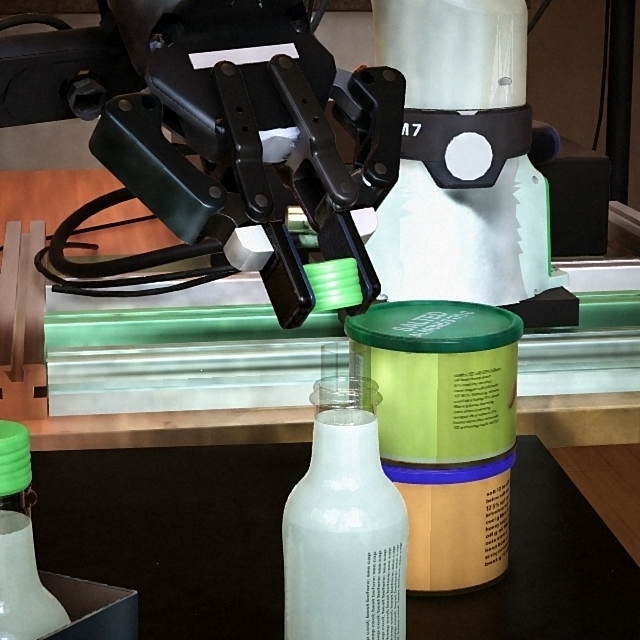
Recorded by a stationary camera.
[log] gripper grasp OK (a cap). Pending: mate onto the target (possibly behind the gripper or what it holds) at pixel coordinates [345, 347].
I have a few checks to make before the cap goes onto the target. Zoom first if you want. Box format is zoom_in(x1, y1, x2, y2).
zoom_in(270, 230, 410, 370)
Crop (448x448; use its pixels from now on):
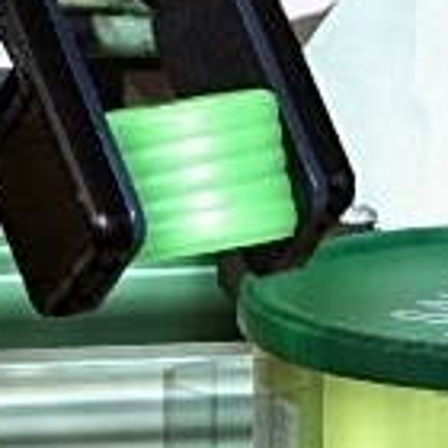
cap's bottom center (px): (193,250)
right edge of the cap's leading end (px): (299,233)
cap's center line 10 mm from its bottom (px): (180,167)
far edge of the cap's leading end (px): (197,245)
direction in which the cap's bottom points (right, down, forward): [0.16, 0.99, 0.05]
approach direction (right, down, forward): [0.00, 0.97, 0.23]
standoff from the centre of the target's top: 1.36 cm
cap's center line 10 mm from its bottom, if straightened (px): (193,168)
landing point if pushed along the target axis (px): (193,360)

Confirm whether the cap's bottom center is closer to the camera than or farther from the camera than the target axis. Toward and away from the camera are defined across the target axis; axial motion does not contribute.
farther

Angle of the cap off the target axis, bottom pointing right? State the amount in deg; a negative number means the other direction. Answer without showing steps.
9

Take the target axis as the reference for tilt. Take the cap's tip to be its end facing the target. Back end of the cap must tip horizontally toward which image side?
Right

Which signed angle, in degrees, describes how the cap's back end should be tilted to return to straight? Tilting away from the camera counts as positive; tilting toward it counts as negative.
-11°
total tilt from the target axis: 14 degrees
